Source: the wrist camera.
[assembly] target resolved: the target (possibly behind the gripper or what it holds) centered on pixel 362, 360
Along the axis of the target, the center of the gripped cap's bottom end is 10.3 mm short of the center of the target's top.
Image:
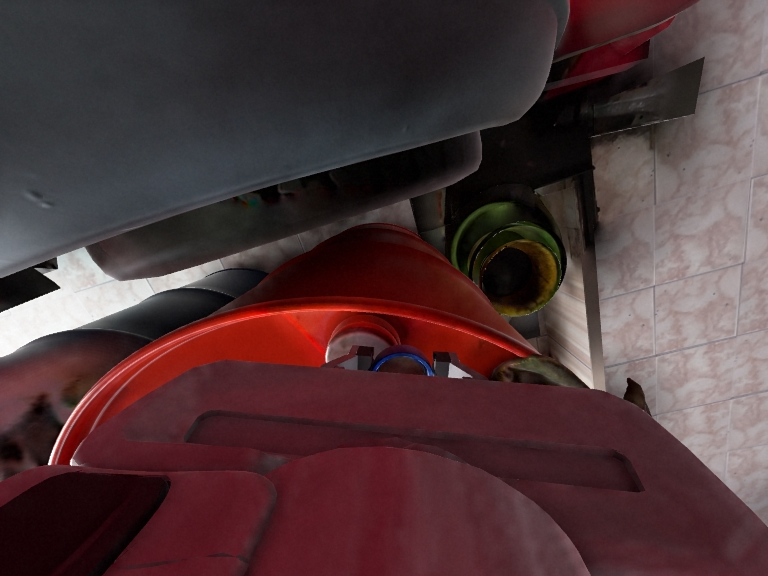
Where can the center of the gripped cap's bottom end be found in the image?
(401, 370)
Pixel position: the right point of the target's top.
(400, 361)
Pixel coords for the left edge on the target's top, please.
(325, 359)
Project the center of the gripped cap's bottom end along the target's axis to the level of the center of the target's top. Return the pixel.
(400, 361)
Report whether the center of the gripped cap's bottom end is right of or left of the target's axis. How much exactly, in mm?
Right, 27 mm
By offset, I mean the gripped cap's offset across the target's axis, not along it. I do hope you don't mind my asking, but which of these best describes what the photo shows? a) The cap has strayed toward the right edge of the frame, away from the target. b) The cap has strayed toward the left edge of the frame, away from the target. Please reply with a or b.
a
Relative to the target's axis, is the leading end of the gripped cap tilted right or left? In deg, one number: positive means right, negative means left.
0
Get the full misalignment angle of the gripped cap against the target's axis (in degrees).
0°
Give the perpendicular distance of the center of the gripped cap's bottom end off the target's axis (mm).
27 mm
